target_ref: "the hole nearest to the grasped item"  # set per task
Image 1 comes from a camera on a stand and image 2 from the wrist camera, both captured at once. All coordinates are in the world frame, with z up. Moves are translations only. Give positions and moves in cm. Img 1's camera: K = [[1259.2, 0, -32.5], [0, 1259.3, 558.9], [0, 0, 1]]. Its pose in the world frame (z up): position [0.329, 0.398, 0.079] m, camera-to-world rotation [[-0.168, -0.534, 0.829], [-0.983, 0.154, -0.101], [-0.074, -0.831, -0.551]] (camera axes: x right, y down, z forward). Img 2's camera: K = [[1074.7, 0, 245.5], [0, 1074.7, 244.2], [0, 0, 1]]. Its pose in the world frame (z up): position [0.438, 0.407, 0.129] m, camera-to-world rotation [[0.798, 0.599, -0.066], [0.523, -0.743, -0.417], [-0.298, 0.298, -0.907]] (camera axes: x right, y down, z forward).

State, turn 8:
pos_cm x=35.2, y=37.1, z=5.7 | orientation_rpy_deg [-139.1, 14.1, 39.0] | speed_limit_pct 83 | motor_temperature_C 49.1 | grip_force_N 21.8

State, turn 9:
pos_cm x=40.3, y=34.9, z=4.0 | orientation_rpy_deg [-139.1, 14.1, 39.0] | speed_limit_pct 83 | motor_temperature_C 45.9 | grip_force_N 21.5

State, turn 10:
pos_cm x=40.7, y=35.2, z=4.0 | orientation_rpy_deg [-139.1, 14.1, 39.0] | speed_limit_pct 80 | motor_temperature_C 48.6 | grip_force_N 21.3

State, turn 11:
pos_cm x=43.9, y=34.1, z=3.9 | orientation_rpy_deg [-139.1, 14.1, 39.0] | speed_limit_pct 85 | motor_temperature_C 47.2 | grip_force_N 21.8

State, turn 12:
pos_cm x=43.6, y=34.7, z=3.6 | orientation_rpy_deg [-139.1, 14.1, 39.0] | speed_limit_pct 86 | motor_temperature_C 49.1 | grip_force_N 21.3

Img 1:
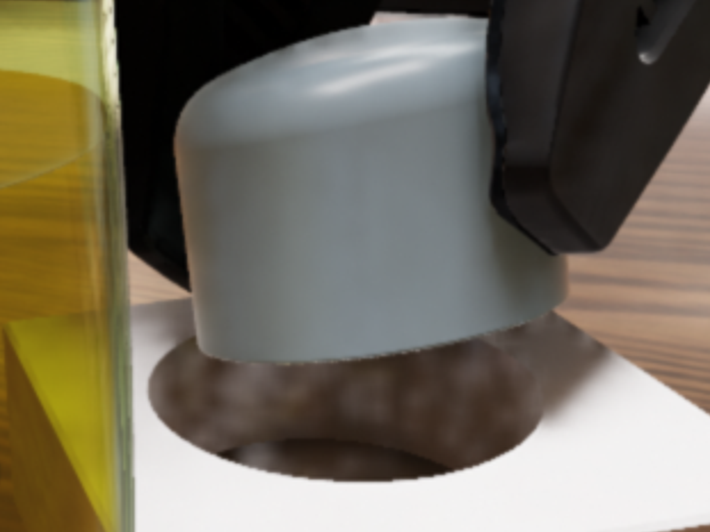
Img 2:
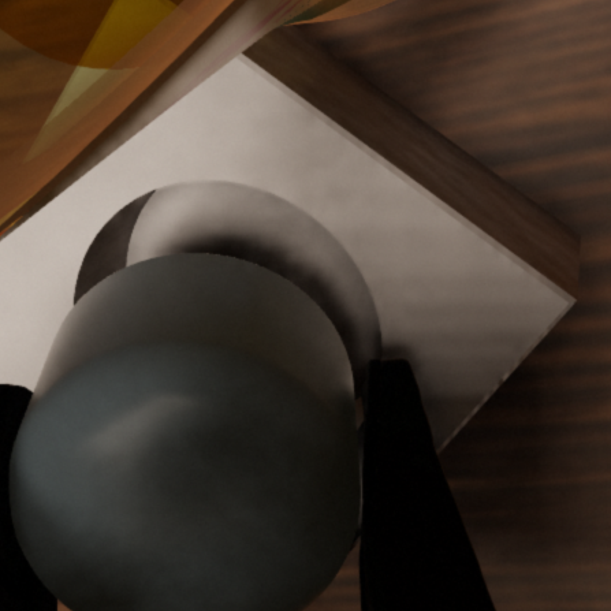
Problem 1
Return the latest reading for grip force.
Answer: 21.3 N
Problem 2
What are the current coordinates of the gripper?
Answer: x=43.6, y=34.7, z=3.6
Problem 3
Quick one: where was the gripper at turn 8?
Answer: x=35.2, y=37.1, z=5.7
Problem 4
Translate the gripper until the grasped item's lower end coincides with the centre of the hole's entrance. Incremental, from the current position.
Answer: x=-0.2, y=0.4, z=-0.6
